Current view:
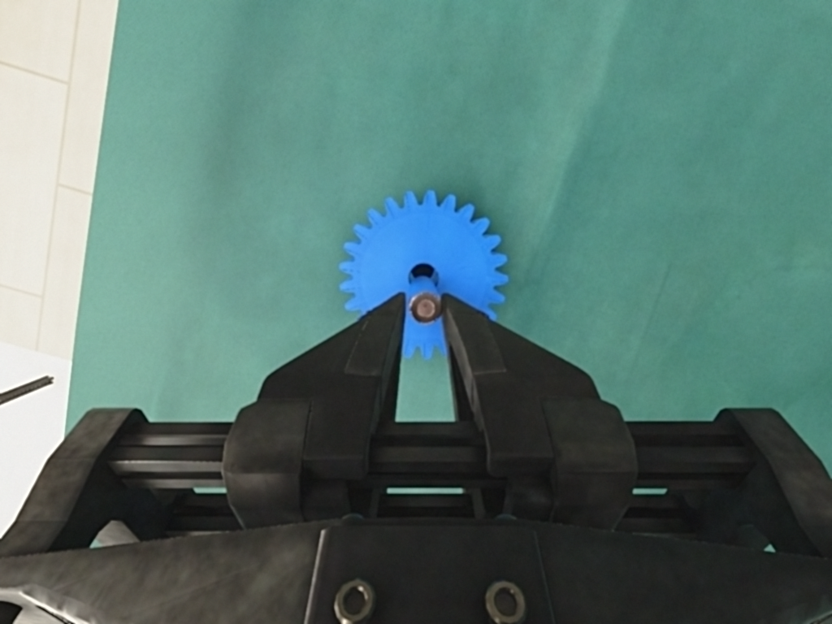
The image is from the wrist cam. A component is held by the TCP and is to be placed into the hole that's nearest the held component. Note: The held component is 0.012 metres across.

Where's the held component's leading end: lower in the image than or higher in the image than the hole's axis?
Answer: lower
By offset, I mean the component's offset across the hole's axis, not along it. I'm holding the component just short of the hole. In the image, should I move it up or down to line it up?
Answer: up
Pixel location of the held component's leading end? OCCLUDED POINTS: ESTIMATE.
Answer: (422, 288)
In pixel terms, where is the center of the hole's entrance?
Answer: (423, 278)
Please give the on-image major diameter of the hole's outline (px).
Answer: 28
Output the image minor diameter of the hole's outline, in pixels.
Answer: 28
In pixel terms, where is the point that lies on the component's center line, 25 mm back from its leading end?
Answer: (423, 297)
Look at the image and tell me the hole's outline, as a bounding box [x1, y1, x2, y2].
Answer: [409, 263, 437, 292]
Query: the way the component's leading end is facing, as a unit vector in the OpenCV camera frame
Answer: [-0.01, -0.20, 0.98]
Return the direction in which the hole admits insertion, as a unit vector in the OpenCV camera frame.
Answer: [0.00, -0.19, 0.98]
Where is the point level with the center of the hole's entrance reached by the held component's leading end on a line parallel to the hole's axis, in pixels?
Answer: (422, 287)
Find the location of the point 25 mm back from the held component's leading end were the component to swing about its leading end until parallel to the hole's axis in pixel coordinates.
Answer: (422, 296)
